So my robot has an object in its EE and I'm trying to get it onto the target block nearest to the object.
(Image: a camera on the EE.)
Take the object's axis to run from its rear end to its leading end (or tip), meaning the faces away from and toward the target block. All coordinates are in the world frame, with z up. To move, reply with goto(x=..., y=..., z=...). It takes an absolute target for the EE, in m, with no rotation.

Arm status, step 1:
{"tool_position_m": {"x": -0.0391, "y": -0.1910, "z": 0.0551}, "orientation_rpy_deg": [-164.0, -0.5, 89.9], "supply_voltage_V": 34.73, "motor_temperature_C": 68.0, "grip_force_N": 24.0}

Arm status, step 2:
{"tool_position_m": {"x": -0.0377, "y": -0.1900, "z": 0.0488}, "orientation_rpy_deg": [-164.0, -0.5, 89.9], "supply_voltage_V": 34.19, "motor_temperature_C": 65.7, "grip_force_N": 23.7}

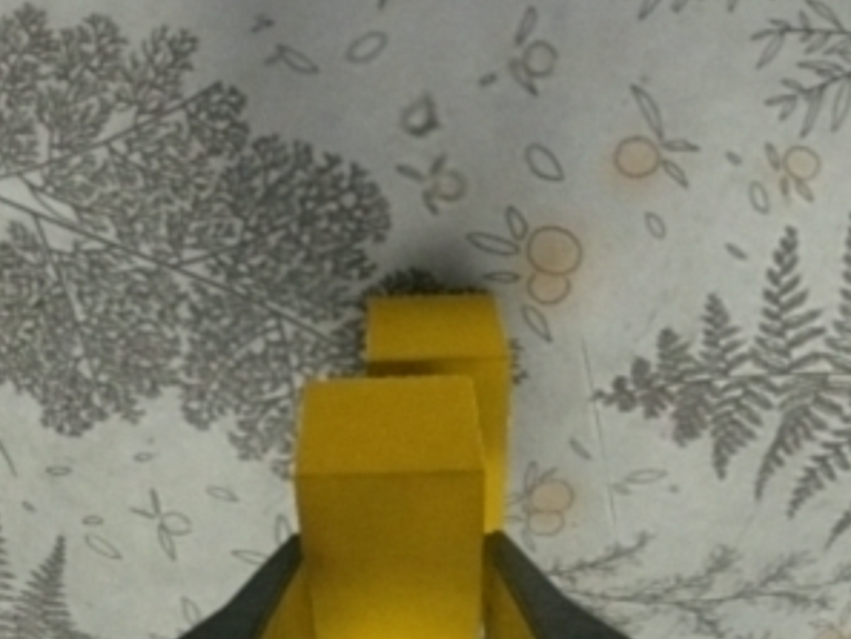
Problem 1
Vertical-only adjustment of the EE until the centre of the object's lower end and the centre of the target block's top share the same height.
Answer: goto(x=-0.0377, y=-0.1900, z=0.0376)
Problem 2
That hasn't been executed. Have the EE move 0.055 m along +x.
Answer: goto(x=0.0173, y=-0.1900, z=0.0488)
